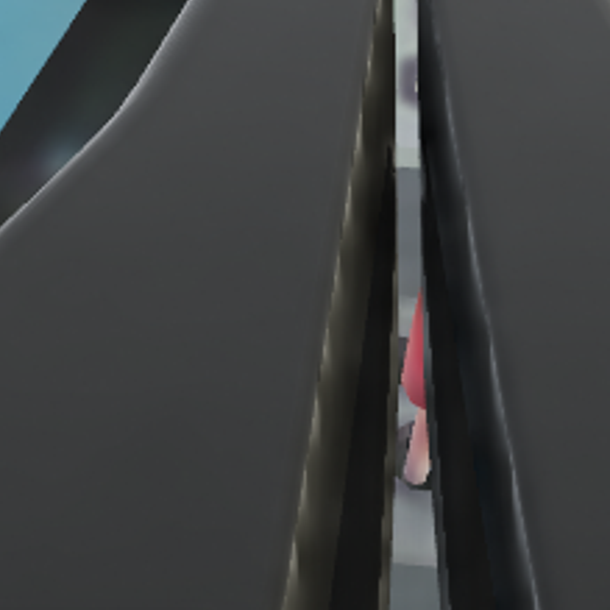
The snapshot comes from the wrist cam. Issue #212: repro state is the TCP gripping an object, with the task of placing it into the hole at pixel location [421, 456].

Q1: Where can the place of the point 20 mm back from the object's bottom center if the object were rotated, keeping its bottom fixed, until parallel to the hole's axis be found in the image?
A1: [464, 230]

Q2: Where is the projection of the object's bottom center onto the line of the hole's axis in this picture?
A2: [424, 439]

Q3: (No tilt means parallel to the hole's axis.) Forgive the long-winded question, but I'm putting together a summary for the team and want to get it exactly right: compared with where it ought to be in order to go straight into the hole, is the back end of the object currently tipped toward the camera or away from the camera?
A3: Toward

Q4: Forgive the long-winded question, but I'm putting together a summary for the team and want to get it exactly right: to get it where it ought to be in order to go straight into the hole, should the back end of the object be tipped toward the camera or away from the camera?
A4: Away

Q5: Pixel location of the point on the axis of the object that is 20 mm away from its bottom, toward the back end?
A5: [407, 252]

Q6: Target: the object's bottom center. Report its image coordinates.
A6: [417, 475]

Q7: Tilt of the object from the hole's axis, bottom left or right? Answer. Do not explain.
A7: Right

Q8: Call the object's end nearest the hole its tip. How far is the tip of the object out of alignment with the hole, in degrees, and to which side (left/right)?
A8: 8 degrees, right

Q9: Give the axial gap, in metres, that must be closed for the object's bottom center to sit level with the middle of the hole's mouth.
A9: 0.001 m

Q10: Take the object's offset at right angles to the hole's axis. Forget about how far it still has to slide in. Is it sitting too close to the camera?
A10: Yes

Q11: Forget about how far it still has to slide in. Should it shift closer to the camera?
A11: No
